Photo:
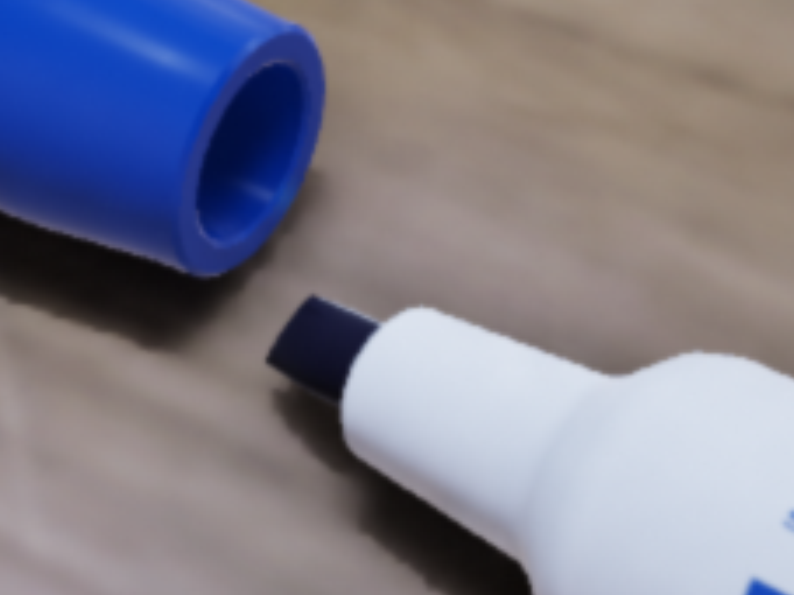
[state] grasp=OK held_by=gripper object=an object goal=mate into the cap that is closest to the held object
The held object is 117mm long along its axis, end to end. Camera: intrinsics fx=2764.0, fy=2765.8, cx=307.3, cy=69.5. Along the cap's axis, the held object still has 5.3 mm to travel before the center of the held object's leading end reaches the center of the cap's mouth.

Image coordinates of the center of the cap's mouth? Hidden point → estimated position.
(254, 153)
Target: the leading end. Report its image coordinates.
(270, 336)
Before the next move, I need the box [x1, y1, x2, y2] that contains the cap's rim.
[200, 65, 306, 240]
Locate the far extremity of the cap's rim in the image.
(290, 172)
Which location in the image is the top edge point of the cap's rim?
(292, 67)
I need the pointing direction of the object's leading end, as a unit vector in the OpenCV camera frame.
[-0.74, -0.32, 0.60]
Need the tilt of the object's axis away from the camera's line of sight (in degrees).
55°
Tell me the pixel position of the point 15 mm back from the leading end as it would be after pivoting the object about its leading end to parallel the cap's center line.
(503, 443)
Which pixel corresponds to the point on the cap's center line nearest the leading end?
(332, 186)
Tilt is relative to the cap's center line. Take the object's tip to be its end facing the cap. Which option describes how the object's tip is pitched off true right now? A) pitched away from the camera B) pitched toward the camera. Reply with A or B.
A
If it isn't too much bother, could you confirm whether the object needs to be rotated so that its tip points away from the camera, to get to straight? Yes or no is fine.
No
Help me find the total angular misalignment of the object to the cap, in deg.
11°
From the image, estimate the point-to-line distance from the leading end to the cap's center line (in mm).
9.0 mm
